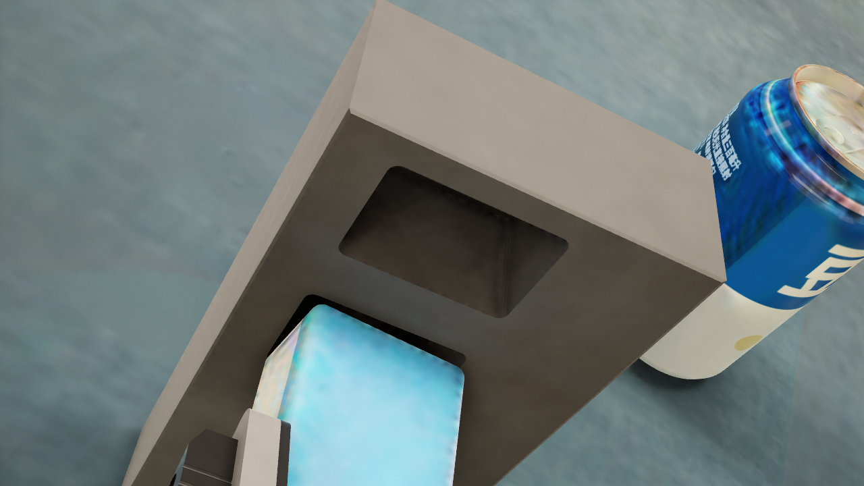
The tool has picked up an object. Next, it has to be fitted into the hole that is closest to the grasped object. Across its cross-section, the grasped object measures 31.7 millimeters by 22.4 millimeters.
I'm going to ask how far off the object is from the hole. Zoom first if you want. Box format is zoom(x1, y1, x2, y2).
zoom(200, 146, 540, 486)
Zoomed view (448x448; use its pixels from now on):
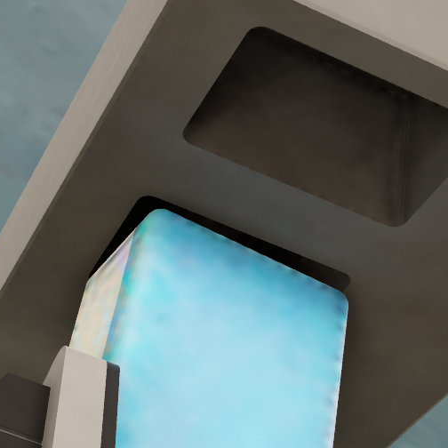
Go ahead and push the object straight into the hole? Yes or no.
No. Turn the object 5° anticlockwise, as seen from its tail end. Then guide it straight in.
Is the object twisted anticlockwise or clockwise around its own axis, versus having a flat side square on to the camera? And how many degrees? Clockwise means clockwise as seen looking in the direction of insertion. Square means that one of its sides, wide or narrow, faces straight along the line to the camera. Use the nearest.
23° clockwise
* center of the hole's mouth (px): x=217, y=279
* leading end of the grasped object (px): x=218, y=283
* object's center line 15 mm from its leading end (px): x=200, y=374
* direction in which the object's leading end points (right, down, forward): [0.11, -0.73, 0.68]
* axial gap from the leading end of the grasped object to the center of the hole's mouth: 1 mm
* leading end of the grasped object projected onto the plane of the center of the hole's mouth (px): x=219, y=278
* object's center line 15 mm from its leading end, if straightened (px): x=201, y=372
